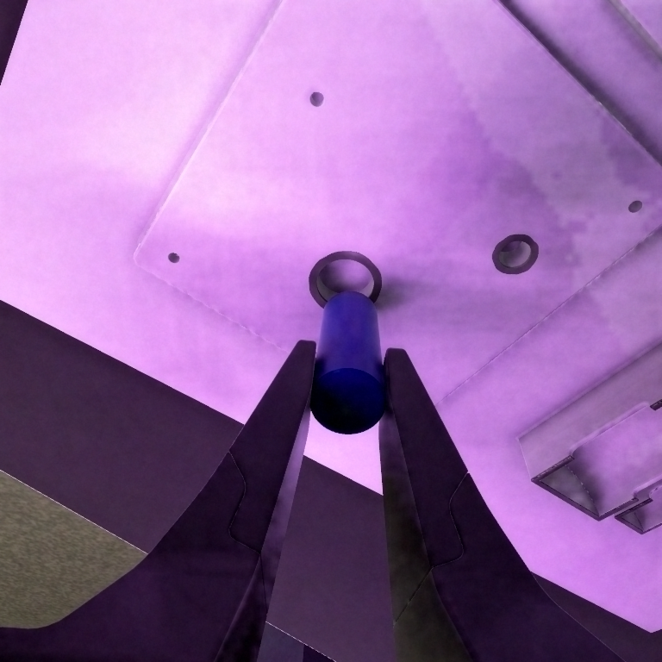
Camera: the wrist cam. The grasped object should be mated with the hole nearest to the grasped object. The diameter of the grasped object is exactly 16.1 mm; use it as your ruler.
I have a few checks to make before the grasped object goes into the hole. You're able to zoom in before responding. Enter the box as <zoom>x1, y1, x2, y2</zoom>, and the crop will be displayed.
<zoom>180, 160, 550, 530</zoom>
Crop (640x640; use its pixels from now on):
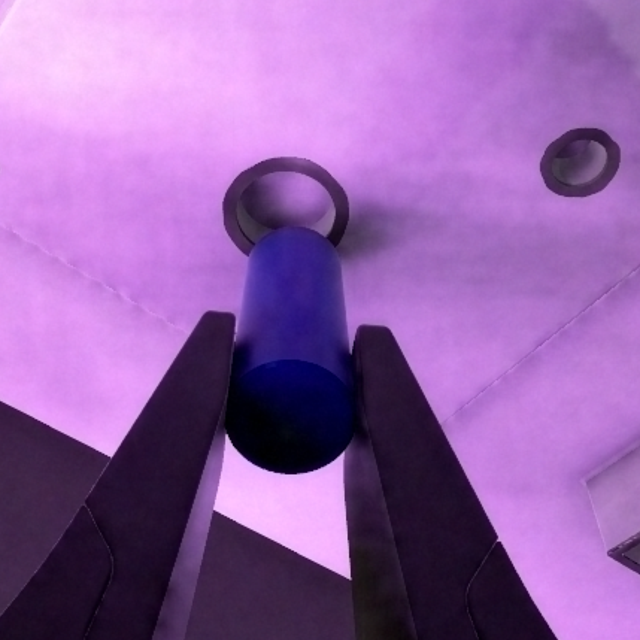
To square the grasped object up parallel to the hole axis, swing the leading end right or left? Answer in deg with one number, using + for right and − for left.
0
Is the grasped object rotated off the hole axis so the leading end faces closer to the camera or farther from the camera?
Farther
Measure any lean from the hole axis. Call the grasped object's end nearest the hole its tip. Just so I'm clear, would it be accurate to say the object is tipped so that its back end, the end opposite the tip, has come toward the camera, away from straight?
Yes
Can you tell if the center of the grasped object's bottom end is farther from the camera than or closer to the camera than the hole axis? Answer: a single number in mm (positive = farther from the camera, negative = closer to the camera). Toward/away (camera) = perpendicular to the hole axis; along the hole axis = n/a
6.2
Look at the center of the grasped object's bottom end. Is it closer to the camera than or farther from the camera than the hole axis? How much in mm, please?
Farther, 6.2 mm
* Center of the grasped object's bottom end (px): [294, 270]
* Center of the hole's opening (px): [285, 215]
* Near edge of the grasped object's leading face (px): [295, 225]
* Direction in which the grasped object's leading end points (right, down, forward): [0.04, -0.39, 0.92]
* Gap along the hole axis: 7.5 mm
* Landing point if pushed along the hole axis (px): [294, 245]
